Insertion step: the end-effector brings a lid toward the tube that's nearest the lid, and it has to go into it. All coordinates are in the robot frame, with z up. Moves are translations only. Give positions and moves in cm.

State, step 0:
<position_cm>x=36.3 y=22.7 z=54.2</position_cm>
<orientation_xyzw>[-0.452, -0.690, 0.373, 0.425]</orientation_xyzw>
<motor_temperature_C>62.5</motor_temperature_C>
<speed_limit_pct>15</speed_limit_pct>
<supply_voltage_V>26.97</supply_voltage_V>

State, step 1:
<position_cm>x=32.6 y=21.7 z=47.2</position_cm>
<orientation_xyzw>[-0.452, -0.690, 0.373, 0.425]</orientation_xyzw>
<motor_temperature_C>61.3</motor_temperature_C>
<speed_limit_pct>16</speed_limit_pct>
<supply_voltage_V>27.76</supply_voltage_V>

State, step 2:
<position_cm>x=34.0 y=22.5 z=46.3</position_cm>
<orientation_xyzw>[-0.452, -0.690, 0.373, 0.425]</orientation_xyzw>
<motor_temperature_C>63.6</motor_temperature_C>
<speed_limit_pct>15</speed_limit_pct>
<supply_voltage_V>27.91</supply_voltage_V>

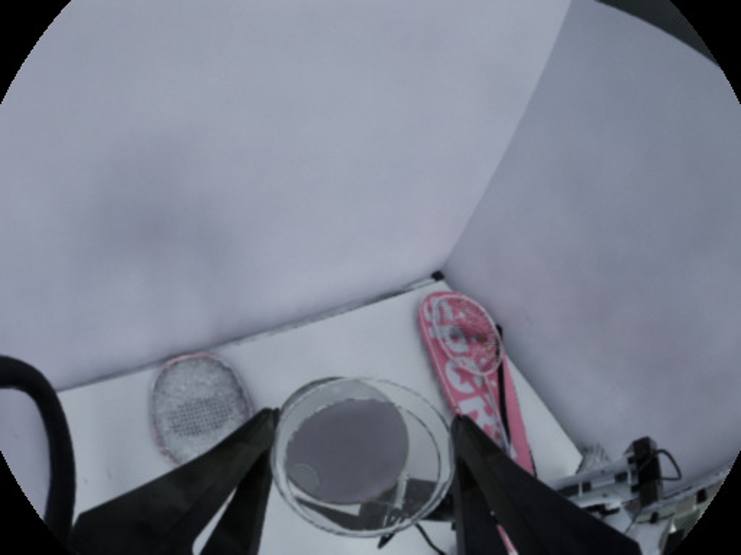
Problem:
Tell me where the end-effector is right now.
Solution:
x=34.0 y=22.5 z=46.3
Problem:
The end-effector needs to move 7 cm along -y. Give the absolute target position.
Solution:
x=34.0 y=15.5 z=46.3
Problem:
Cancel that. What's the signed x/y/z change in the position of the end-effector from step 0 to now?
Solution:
x=-2.3 y=-0.2 z=-7.9
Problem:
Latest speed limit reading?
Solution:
15%
